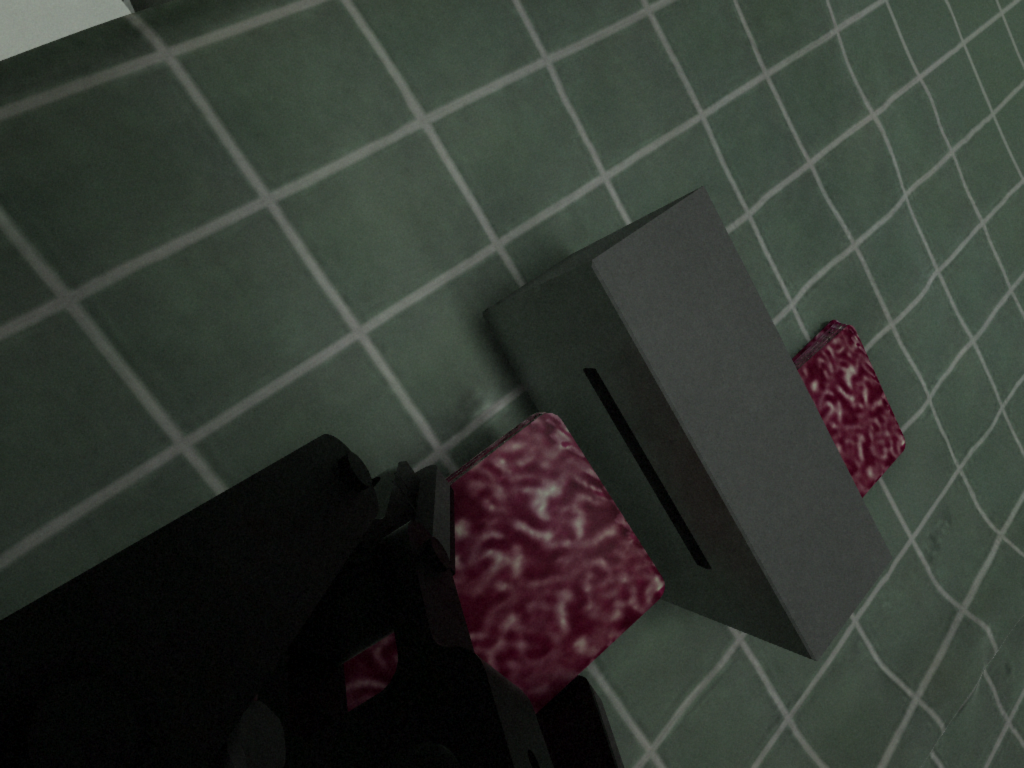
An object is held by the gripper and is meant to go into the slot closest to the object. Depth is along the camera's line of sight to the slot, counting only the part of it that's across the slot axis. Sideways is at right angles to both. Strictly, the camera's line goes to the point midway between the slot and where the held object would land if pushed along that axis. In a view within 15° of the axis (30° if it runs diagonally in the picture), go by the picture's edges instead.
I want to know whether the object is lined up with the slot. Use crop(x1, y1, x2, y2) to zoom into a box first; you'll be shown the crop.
crop(430, 300, 820, 690)
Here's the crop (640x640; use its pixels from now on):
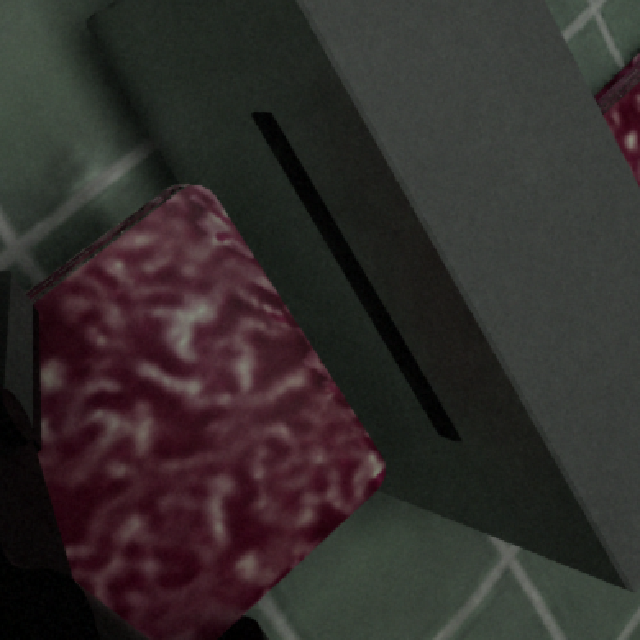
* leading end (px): x=298, y=329
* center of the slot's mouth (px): x=359, y=282
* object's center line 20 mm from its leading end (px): x=195, y=414
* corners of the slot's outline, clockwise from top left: x=249, y=112, x=269, y=109, x=463, y=443, x=439, y=435
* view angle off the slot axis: 62°
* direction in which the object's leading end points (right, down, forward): [0.79, -0.57, 0.24]
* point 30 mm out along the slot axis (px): x=216, y=414
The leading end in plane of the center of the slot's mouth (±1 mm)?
no
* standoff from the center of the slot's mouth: 0.0101 m
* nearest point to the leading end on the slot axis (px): x=314, y=324
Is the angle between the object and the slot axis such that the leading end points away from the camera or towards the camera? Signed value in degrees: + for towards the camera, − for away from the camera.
+9
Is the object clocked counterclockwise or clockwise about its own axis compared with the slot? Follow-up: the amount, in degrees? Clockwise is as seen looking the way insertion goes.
3° clockwise
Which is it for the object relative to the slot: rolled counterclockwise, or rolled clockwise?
clockwise
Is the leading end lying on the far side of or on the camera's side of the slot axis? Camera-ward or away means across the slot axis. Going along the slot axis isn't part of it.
far side
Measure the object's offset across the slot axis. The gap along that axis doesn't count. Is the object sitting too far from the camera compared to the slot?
Yes
